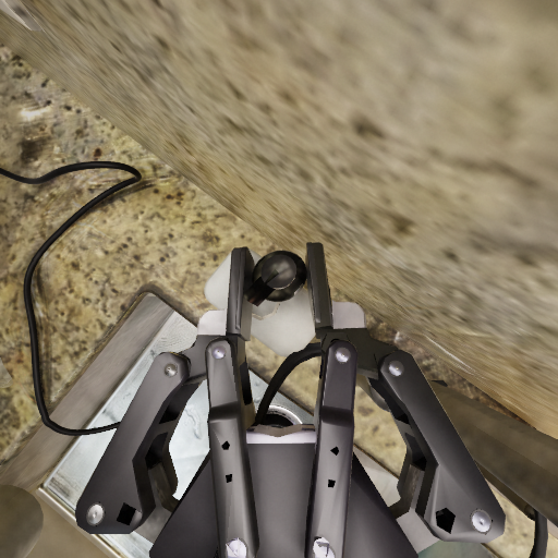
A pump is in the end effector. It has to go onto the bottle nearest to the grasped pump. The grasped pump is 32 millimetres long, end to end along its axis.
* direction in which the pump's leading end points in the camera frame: [0.02, 0.09, 1.00]

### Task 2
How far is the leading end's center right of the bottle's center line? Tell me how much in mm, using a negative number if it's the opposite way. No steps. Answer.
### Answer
10

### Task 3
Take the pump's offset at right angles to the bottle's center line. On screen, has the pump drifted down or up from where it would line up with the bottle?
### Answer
Up
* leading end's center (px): [279, 278]
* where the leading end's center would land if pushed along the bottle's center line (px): [280, 278]
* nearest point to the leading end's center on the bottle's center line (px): [260, 300]
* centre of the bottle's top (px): [260, 300]

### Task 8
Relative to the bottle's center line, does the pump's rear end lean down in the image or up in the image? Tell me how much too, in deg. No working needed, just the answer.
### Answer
1° down
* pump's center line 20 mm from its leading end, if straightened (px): [279, 272]

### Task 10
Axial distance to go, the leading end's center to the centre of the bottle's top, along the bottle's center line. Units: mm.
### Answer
Unclear when looking along the axis: probably 0 to 6 mm. A look from the side would settle it.

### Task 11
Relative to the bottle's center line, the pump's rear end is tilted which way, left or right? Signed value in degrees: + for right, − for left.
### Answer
0

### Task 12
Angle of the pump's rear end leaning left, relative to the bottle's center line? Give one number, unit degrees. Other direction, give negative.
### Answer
0
